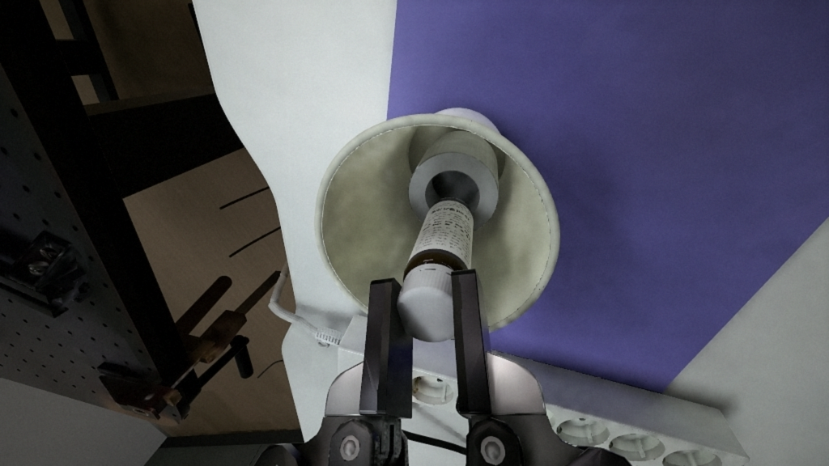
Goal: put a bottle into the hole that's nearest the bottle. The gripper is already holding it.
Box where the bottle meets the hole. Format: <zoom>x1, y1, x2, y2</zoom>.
<zoom>340, 130, 610, 400</zoom>
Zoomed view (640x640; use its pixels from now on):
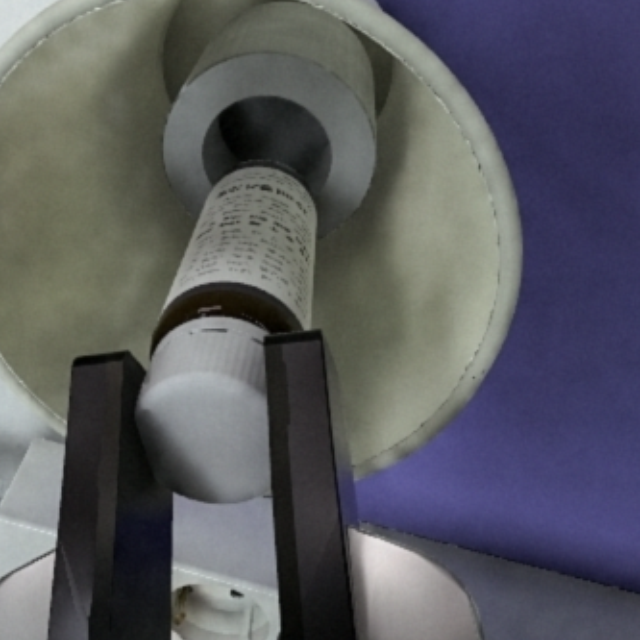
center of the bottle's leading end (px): (261, 208)
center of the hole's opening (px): (265, 158)
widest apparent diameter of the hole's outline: 130 px
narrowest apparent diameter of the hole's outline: 119 px
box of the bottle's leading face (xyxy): [208, 157, 316, 257]
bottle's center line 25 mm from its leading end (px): (249, 258)
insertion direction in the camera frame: [0.20, -0.50, 0.84]
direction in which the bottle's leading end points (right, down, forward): [0.19, -0.42, 0.89]
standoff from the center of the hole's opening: 3 mm
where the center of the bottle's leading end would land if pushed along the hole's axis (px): (263, 202)
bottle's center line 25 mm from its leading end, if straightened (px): (247, 268)

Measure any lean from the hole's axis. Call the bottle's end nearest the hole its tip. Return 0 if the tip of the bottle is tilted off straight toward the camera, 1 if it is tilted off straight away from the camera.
1

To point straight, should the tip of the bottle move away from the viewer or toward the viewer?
toward

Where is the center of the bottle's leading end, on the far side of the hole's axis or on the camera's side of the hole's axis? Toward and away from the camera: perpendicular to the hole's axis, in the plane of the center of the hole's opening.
far side

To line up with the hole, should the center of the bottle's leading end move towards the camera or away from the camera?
towards
